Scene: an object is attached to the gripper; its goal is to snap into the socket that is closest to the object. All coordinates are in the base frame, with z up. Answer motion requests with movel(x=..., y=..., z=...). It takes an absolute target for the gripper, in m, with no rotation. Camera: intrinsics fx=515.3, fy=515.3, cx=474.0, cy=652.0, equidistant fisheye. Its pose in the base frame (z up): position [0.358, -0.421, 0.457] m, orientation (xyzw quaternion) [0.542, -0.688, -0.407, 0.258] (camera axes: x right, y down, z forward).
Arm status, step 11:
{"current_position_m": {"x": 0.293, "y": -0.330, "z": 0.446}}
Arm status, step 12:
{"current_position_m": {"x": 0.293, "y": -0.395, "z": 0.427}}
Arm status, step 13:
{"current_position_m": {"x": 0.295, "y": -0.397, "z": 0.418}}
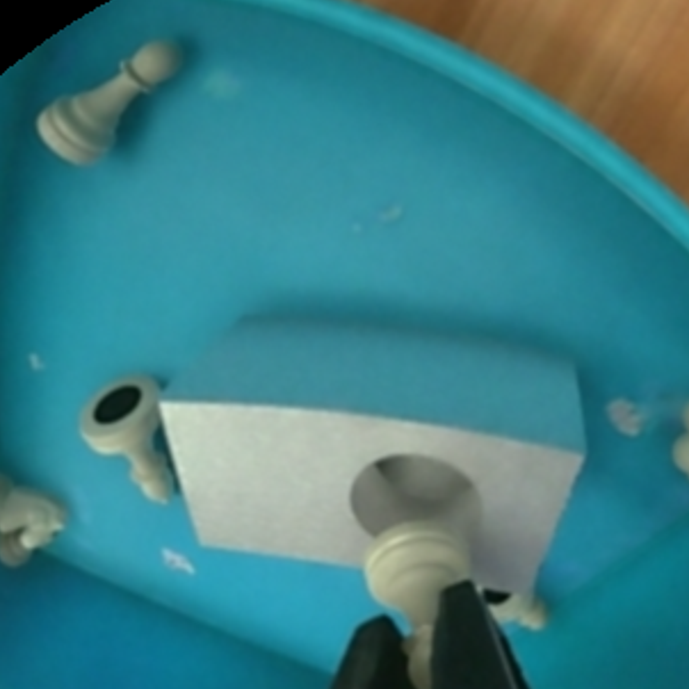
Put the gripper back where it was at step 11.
movel(x=0.293, y=-0.330, z=0.446)

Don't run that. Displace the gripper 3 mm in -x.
movel(x=0.292, y=-0.397, z=0.418)

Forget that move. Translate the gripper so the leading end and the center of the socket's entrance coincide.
movel(x=0.300, y=-0.398, z=0.412)
